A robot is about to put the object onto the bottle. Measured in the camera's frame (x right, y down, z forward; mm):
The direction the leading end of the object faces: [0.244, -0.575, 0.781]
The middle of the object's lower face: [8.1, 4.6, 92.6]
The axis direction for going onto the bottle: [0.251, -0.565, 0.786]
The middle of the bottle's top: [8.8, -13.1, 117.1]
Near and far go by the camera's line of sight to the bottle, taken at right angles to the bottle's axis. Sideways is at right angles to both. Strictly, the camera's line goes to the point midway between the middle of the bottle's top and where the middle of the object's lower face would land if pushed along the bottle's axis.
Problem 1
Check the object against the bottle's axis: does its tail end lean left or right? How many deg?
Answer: 1° right

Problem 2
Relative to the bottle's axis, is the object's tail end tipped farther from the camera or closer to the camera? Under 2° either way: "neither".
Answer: neither

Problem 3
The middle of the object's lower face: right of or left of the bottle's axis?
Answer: Right
